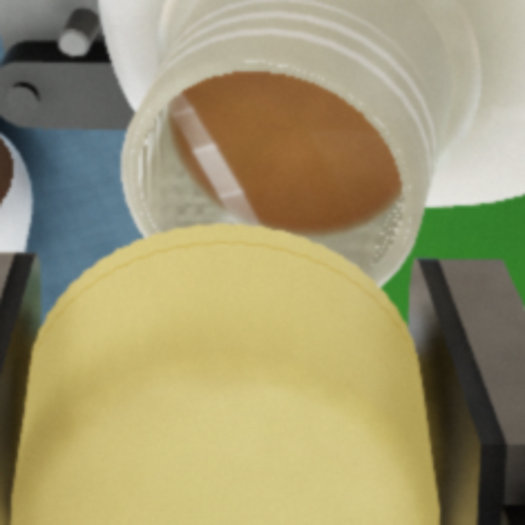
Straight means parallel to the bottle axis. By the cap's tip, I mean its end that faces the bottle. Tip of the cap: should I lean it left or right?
Right.
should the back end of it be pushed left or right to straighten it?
left
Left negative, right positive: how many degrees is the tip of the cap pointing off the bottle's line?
-11°
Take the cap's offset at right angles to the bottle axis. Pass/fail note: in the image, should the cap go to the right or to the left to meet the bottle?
To the left
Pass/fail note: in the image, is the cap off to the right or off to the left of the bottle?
Off to the right
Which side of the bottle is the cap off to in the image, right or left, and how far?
Right, 2.1 mm
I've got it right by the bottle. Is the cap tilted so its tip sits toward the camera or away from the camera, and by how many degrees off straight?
Tip away from the camera, 8°
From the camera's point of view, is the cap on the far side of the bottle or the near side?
The far side
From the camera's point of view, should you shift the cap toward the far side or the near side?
The near side
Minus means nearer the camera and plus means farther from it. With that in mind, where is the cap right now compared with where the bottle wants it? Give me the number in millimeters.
+7.2 mm
